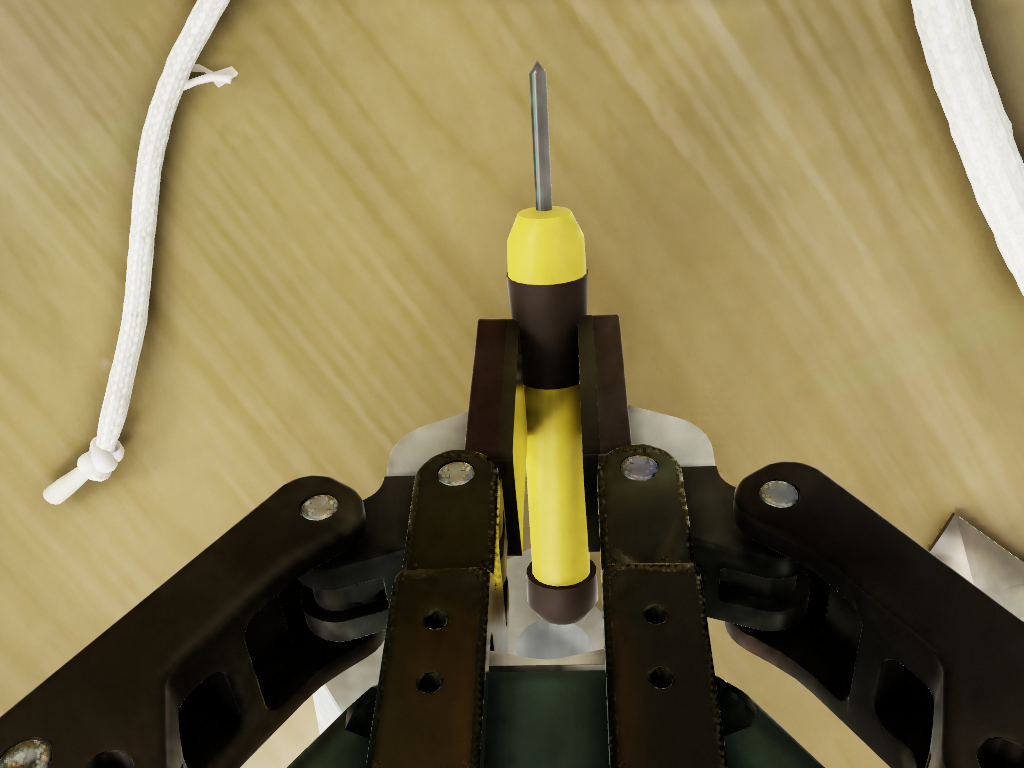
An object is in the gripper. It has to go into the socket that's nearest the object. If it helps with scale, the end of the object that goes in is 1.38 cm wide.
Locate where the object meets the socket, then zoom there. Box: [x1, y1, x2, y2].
[400, 340, 800, 740]
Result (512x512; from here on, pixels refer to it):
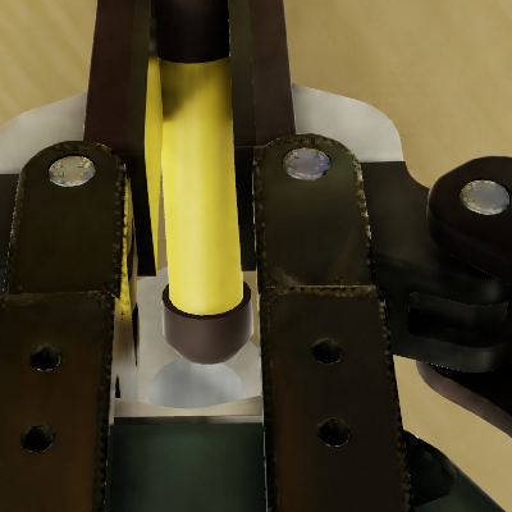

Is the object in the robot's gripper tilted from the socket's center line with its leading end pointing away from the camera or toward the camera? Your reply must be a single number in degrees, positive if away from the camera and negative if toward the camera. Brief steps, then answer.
If it were straight, the object would be seen about 40° from end-on
It's seen about 56° from end-on
Its rear end leans 56 - 40 = 16° away from the camera, so its leading end points toward the camera
Final answer: -16

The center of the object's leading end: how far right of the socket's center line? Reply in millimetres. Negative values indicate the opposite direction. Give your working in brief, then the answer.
Leading end at x=208, y=345, socket at x=197, y=394
Gap along the axis ≈ 9.3 mm
Pushed straight in, it lands at x=207, y=384
Its miss has a component of 9.7 px right
Scale that way ≈ 6.38 px/mm
Offset = 9.7 / 6.38 = 1.5 mm
Final answer: 1.5

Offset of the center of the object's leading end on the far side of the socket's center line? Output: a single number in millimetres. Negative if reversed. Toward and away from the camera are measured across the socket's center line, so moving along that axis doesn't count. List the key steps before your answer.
Leading end at x=208, y=345, socket at x=197, y=394
Gap along the axis ≈ 9.3 mm
Pushed straight in, it lands at x=207, y=384
Its miss has a component of 11.1 px away from the camera
Scale that way ≈ 5.15 px/mm
Offset = 11.1 / 5.15 = 2.2 mm
Final answer: 2.2

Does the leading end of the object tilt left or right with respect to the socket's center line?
right

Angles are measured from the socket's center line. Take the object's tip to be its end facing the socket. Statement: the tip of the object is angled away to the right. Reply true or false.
true
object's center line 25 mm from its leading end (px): x=202, y=201
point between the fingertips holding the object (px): x=194, y=30
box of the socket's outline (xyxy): [149, 356, 245, 434]
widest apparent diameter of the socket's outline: 97 px
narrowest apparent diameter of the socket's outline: 78 px
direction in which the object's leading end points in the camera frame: [0.06, 0.92, 0.38]
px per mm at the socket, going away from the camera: 5.2
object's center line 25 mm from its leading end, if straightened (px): x=214, y=230
